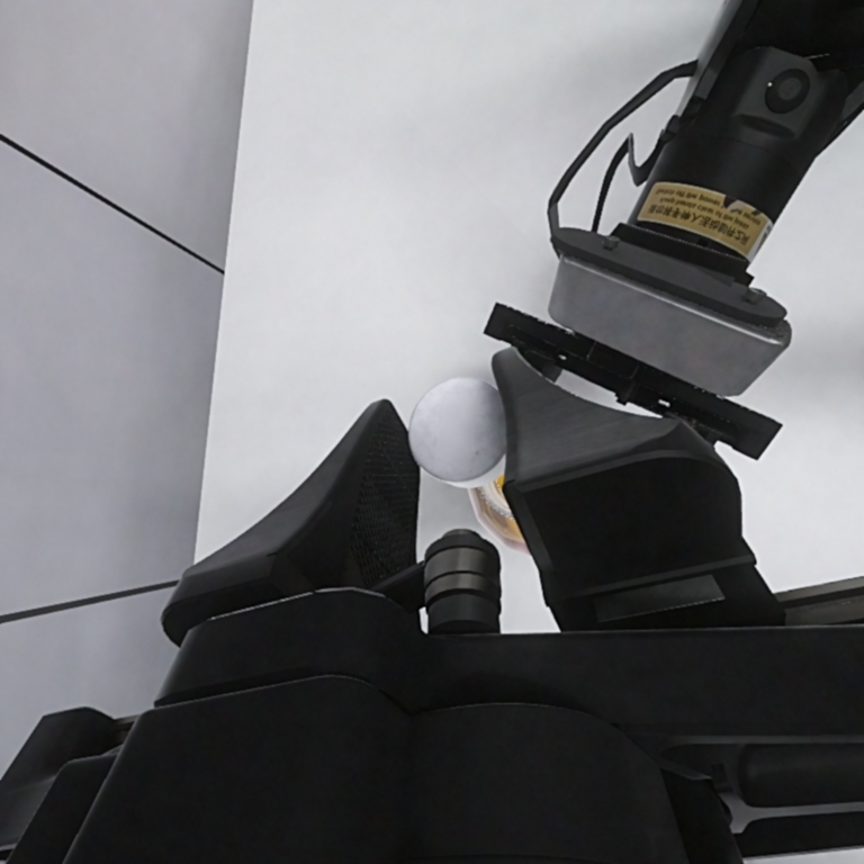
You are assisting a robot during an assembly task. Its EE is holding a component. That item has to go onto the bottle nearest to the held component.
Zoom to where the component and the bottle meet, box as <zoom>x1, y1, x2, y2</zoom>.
<zoom>240, 290, 550, 600</zoom>
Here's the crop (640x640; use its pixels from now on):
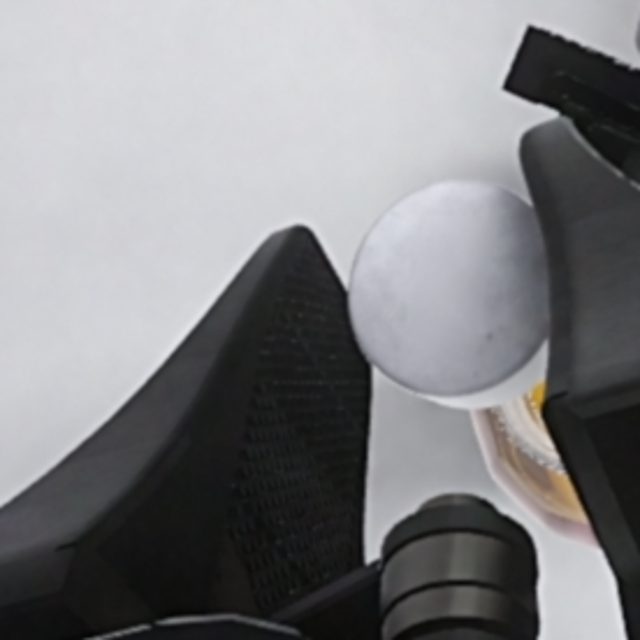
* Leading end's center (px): (475, 304)
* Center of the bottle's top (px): (573, 379)
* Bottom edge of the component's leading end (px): (473, 409)
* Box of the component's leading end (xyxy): [379, 205, 579, 408]
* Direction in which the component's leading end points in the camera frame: [0.37, 0.24, 0.90]
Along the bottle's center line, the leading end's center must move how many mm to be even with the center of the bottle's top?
Can't tell exactly from nearly end-on: about 2 to 16 mm. A side view would help.
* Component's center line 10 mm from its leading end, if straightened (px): (456, 294)
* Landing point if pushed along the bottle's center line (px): (486, 310)
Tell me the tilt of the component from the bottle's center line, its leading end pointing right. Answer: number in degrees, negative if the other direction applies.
2
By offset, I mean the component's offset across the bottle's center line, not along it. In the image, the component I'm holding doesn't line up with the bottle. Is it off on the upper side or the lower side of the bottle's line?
upper
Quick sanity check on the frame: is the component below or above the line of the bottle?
Above
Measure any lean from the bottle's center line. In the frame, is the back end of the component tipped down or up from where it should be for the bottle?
up
